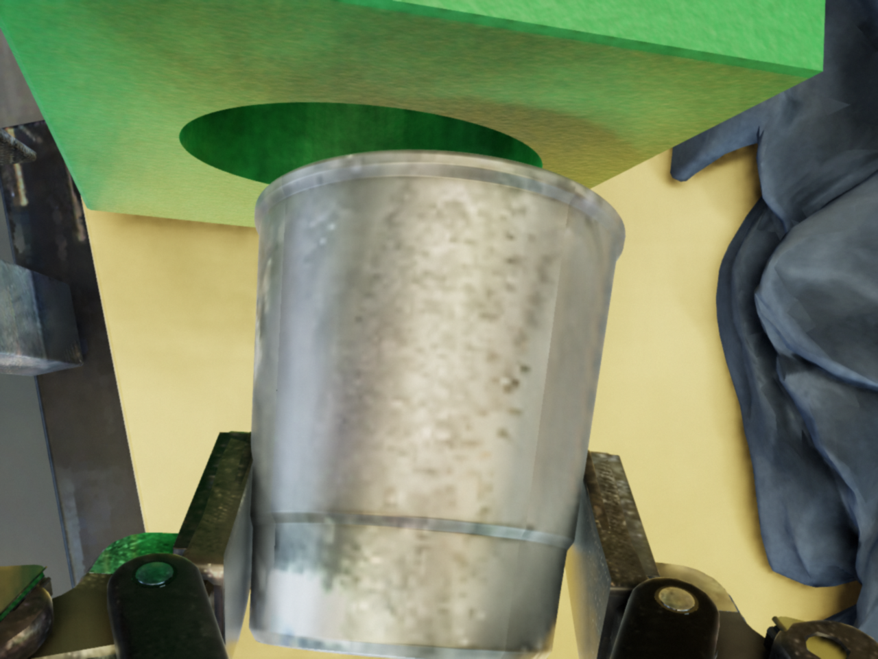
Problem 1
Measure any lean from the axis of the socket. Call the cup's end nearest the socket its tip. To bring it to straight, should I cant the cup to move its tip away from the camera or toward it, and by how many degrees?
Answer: Tip toward the camera, 10°
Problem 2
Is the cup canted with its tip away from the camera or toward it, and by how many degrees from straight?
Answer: Tip away from the camera, 10°
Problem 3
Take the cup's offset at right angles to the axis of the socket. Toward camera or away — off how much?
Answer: 10.1 mm toward the camera.
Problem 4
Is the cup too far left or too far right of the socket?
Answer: right
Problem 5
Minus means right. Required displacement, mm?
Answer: 14.8 mm
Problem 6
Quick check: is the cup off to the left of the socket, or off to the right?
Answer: It's off to the right.
